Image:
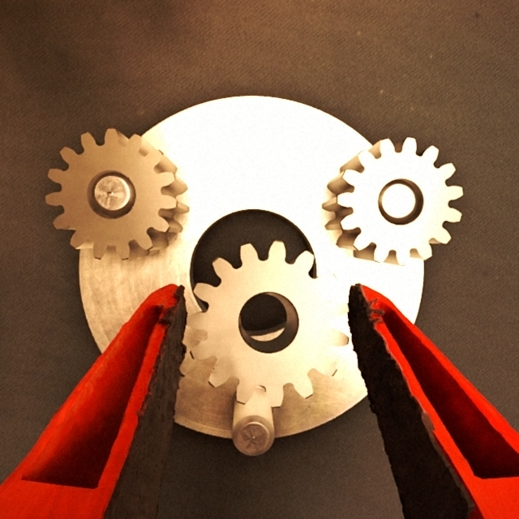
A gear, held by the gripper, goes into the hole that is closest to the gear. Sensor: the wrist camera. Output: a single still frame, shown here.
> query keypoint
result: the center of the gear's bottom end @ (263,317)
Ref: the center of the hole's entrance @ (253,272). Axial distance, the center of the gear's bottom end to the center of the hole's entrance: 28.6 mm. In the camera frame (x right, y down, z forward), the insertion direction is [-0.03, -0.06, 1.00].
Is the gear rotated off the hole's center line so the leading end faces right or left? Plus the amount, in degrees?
0°
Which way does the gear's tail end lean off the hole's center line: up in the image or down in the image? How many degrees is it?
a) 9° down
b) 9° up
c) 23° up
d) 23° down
b
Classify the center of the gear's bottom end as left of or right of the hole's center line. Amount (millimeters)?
3 mm right
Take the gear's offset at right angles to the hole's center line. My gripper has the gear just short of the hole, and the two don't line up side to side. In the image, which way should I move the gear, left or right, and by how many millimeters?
Left, 3 mm
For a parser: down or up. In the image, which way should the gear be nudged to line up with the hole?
up
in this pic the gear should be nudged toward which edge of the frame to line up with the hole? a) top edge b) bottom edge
a
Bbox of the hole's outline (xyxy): [190, 208, 316, 335]
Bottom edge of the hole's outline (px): (253,335)
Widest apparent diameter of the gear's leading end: 132 px
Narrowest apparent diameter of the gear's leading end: 130 px
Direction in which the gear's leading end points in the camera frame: [-0.04, 0.10, 0.99]
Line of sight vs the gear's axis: 4°
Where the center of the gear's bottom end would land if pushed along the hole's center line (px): (260,301)
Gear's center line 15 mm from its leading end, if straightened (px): (266,328)
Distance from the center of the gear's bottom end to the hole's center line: 12 mm
